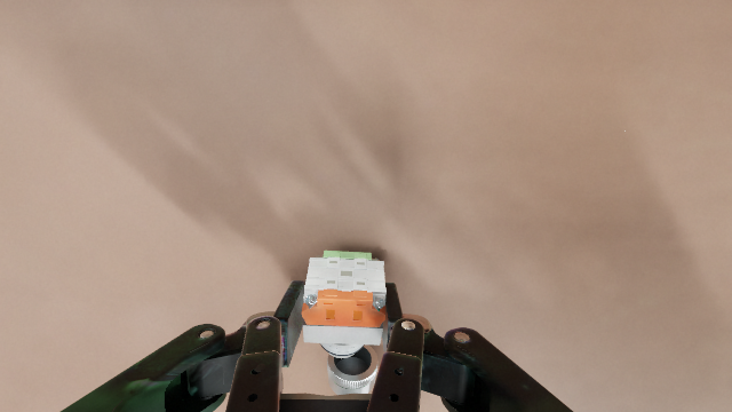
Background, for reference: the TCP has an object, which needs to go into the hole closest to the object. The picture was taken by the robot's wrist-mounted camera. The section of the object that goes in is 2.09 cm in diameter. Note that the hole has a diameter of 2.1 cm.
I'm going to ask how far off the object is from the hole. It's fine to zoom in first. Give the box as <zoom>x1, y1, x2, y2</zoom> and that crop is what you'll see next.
<zoom>240, 212, 440, 412</zoom>
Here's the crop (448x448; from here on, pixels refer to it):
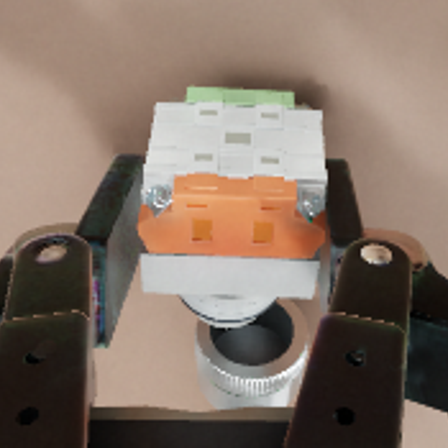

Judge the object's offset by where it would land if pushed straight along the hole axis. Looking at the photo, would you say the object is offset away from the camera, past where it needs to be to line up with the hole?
Yes

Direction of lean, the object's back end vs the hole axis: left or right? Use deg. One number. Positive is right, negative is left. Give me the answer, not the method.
1

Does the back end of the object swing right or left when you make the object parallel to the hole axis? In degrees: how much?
1 deg left

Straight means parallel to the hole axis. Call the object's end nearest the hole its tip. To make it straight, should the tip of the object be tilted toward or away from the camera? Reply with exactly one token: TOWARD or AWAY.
TOWARD

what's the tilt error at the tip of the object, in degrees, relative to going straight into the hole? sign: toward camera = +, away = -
-15°

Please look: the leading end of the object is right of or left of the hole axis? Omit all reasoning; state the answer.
left

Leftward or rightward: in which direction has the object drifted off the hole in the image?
Leftward

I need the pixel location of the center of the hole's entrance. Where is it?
(252, 328)

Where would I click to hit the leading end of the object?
(228, 287)

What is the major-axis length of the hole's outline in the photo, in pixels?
85

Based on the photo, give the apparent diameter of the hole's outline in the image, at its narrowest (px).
70

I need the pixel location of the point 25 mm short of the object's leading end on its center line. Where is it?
(232, 227)

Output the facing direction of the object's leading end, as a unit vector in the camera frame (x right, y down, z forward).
[-0.08, 0.81, 0.59]

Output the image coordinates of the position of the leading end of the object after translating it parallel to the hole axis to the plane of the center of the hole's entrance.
(226, 321)
